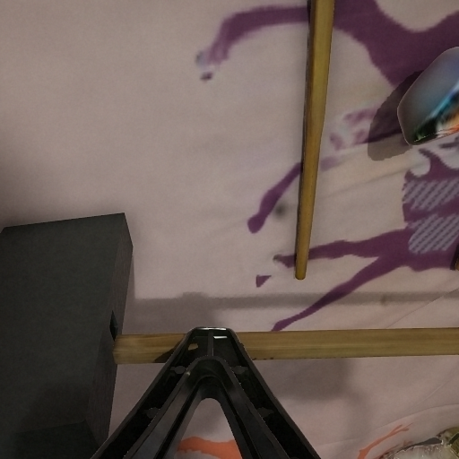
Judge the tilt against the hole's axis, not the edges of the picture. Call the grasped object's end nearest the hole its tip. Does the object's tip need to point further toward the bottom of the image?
Yes
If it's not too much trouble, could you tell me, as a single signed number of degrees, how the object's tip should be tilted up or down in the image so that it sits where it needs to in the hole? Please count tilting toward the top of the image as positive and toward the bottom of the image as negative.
-7°
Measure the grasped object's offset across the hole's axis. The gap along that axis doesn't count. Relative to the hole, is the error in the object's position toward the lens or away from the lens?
Toward the lens
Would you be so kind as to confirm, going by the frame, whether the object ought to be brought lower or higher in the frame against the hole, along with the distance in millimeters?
Higher, 6.7 mm
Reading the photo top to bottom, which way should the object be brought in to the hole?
Toward the top
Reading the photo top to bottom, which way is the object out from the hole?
Toward the bottom
